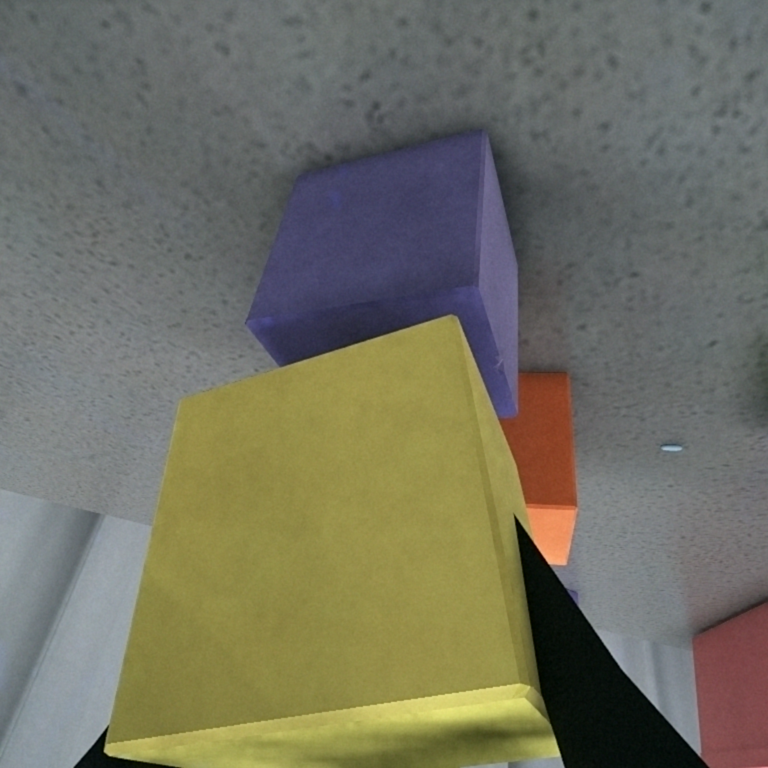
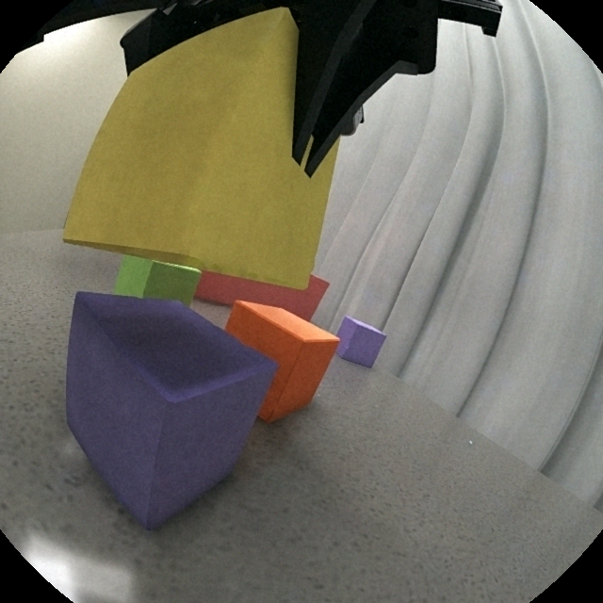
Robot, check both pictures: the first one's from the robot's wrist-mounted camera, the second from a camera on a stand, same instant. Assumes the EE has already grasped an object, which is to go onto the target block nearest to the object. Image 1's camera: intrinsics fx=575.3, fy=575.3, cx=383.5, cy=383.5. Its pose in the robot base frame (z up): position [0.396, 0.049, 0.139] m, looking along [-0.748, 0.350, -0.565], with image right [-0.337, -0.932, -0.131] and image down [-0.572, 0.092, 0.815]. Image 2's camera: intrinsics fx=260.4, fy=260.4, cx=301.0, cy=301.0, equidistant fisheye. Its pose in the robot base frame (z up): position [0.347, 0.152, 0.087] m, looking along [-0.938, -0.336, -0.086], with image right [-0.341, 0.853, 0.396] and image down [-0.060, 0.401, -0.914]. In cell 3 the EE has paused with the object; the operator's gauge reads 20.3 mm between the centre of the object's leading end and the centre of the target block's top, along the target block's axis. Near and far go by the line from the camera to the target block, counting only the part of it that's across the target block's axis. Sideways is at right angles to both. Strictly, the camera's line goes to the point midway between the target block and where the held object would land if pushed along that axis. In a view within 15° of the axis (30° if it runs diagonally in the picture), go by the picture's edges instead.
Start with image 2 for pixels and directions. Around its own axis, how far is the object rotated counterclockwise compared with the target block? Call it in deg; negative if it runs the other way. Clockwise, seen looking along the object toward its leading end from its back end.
1

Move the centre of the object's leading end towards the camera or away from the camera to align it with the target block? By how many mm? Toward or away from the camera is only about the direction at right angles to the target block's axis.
away, 4.9 mm

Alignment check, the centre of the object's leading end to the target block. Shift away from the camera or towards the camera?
away

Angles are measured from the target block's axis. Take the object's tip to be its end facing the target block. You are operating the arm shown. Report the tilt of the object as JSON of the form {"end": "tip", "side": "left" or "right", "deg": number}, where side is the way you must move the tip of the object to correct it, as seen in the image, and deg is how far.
{"end": "tip", "side": "left", "deg": 9}

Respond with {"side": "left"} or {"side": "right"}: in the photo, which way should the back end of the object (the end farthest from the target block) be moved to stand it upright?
{"side": "right"}

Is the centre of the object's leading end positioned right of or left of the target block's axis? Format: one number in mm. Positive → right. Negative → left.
-3.9

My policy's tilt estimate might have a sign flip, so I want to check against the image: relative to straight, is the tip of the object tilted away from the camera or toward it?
The tip is tilted toward the camera.
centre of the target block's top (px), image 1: (388, 374)
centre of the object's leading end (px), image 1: (364, 433)
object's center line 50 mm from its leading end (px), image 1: (374, 685)
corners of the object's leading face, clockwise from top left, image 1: (177, 396), (455, 308), (515, 462), (305, 513)
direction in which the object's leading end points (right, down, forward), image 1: [-0.06, -0.77, 0.64]
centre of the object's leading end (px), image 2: (183, 265)
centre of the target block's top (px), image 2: (175, 329)
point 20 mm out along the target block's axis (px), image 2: (196, 269)
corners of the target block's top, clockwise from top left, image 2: (75, 289), (179, 299), (281, 363), (171, 401)
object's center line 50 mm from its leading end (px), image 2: (230, 112)
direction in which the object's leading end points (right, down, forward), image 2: [-0.20, 0.98, 0.03]
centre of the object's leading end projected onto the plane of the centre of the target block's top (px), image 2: (162, 331)
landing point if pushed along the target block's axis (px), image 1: (377, 359)
